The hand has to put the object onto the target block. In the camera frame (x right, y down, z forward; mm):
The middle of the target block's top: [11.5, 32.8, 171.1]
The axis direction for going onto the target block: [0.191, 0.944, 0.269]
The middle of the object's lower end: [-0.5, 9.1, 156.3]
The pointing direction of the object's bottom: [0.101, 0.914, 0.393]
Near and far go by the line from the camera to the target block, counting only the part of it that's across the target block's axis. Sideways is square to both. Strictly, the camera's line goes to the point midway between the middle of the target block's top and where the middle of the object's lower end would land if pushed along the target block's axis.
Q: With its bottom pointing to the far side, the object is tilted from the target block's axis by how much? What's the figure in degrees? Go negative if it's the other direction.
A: 8

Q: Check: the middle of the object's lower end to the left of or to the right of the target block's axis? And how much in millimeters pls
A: 7 mm left

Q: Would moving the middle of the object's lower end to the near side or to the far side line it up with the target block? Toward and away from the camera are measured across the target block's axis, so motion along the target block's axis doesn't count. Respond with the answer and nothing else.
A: far side
